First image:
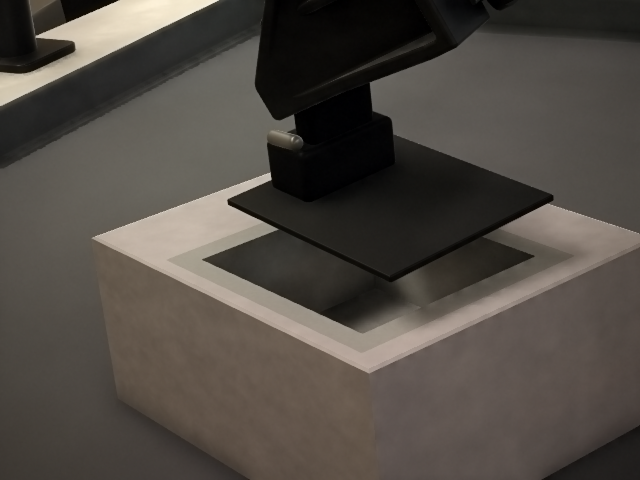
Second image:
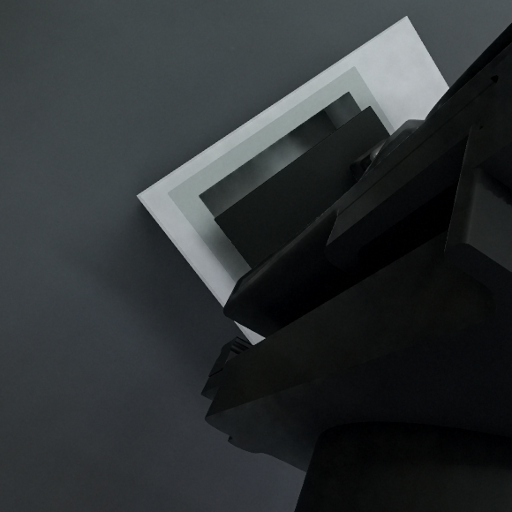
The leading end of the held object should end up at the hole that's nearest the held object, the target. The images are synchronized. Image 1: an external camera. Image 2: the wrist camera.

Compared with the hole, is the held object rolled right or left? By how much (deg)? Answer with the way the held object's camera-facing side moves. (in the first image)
0°

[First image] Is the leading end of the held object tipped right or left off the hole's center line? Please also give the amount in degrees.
Right, 1°

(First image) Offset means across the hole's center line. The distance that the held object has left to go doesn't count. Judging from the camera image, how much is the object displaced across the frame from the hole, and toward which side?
7.8 mm toward the right

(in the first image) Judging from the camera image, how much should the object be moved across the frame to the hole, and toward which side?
7.8 mm toward the left

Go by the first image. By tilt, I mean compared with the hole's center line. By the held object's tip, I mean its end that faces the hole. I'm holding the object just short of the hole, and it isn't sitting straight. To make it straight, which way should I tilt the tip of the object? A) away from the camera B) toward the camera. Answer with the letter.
B

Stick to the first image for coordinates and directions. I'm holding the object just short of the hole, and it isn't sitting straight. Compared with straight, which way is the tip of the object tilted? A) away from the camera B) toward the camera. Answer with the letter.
A

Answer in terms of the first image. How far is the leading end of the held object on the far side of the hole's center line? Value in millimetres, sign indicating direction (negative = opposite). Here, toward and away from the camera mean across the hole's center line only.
2.6

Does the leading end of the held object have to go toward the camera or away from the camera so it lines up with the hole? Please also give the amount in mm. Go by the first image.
Toward, 2.6 mm
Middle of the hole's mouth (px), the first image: (364, 257)
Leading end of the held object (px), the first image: (387, 203)
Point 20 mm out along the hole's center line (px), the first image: (358, 192)
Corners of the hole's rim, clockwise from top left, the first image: (201, 259), (366, 195), (535, 256), (362, 333)
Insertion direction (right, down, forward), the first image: [0.10, 0.92, 0.39]
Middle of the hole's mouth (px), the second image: (322, 206)
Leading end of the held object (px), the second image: (342, 226)
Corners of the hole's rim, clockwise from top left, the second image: (198, 195), (348, 90), (427, 215), (295, 326)
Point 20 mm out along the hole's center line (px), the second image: (341, 205)
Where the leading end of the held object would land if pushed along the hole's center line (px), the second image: (328, 225)
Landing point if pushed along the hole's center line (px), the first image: (391, 251)

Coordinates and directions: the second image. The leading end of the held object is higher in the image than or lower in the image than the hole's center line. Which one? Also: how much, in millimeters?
Lower, 7.8 mm

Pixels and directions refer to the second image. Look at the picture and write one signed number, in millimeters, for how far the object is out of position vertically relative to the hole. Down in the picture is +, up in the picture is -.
+7.8 mm

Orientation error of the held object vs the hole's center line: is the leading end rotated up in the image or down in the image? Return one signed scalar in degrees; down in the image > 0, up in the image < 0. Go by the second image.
1
